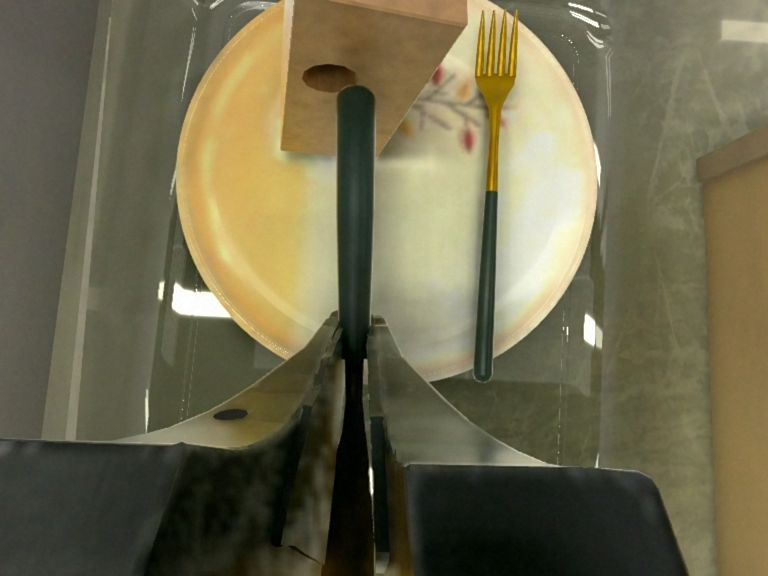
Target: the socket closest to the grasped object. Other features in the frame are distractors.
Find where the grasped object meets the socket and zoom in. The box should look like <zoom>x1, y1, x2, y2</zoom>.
<zoom>260, 0, 490, 230</zoom>
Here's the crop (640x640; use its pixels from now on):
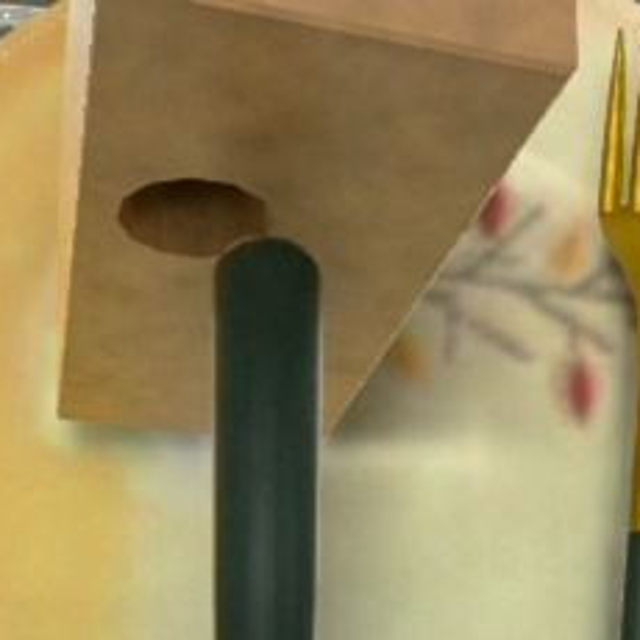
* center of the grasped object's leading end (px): (267, 249)
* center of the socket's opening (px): (195, 220)
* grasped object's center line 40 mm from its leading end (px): (264, 566)
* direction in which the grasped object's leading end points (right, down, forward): [0.00, -0.99, 0.14]
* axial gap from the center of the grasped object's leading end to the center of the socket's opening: 4.6 mm
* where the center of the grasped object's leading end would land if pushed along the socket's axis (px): (267, 213)
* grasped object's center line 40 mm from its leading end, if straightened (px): (269, 573)
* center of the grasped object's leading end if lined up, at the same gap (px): (195, 256)

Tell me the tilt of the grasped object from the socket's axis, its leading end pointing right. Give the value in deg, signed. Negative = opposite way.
1.0

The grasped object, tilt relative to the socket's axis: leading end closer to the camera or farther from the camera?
farther

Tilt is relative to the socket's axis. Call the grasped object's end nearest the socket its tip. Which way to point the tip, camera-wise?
Toward the camera.

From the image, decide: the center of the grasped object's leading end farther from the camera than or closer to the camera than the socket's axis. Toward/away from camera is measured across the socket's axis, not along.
closer

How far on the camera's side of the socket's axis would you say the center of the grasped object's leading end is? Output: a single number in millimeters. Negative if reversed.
2.1
